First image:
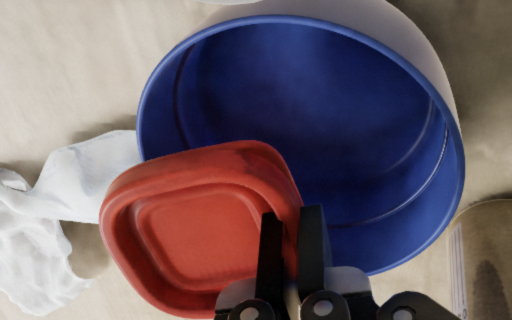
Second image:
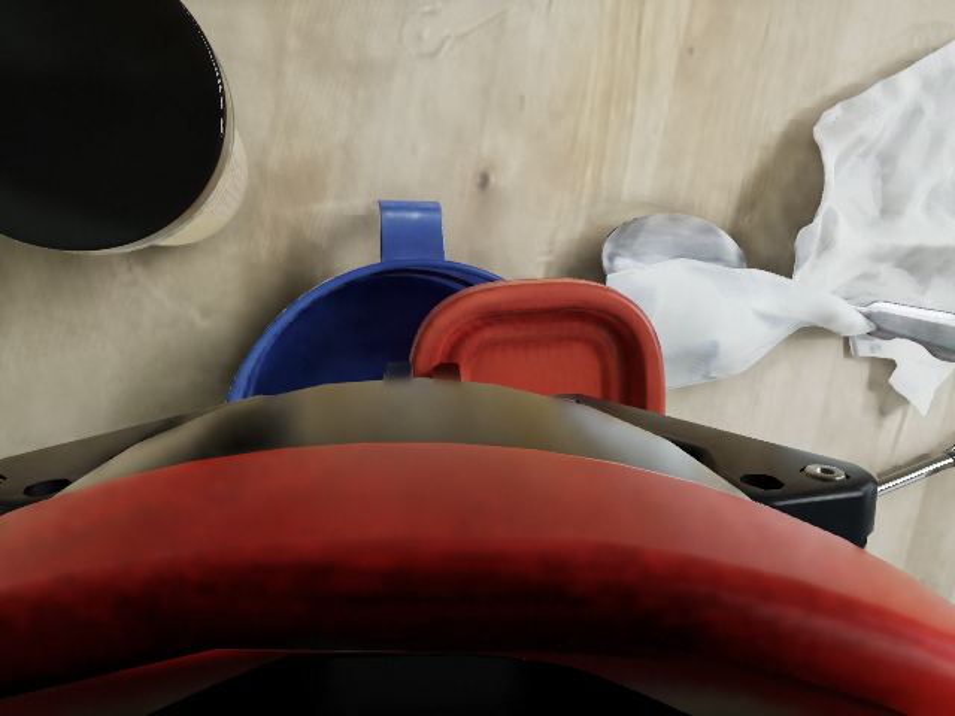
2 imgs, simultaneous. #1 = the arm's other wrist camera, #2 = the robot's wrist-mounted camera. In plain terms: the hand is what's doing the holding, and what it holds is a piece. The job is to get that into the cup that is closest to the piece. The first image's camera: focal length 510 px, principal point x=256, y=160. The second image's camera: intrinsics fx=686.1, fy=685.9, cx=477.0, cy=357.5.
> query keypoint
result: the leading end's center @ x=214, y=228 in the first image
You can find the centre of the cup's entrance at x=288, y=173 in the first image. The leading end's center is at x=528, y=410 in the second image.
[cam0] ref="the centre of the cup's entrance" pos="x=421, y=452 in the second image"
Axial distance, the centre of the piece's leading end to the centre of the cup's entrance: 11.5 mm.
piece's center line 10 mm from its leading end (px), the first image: x=209, y=249
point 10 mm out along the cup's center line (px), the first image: x=281, y=193
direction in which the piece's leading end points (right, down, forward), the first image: [0.07, -0.57, 0.82]
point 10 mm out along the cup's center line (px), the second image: x=428, y=462
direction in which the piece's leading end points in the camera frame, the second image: [-0.08, -0.17, 0.98]
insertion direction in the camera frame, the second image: [-0.27, -0.15, 0.95]
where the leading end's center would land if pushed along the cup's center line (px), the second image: x=515, y=401
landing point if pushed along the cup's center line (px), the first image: x=224, y=205

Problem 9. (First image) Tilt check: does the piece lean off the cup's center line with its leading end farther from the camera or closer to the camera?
farther

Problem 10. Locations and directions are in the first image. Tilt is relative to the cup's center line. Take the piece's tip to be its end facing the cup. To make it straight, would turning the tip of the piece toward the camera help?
Yes

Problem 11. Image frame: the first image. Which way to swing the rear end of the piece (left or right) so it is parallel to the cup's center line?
left

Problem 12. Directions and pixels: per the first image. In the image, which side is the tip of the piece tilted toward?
Left

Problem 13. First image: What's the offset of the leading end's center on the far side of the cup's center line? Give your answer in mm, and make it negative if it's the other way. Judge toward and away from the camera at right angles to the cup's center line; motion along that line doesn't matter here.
25.6

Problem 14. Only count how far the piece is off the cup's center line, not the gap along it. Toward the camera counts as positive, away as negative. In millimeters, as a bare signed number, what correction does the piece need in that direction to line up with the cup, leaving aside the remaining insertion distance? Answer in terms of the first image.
25.6

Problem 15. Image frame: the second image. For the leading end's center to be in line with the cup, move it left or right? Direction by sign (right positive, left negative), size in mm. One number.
-27.5

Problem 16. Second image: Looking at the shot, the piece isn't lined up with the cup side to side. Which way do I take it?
Left
